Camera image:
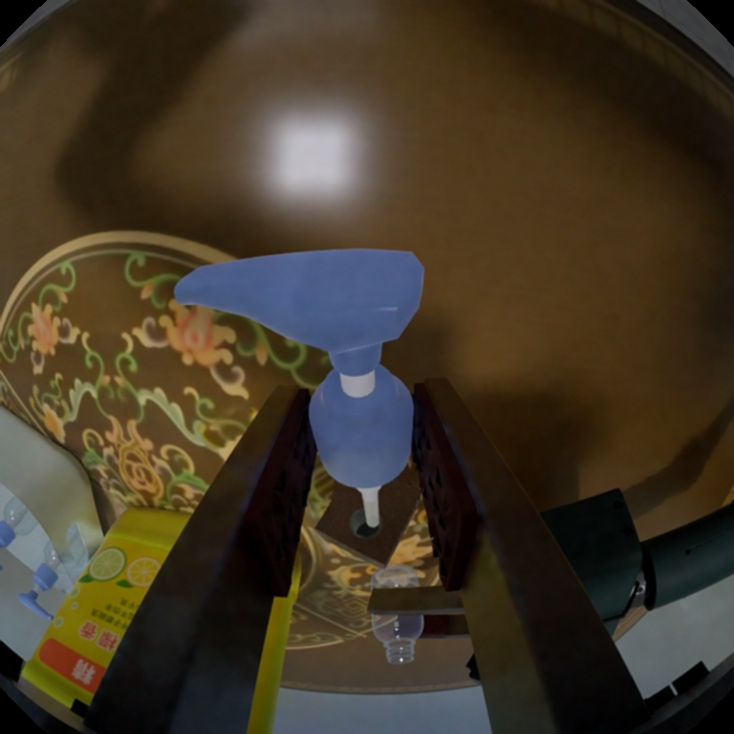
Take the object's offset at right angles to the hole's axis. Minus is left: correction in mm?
-2.6 mm
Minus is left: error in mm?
2.6 mm
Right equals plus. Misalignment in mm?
2.6 mm
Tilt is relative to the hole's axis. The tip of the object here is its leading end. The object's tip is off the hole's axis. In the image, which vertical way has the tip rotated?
Down
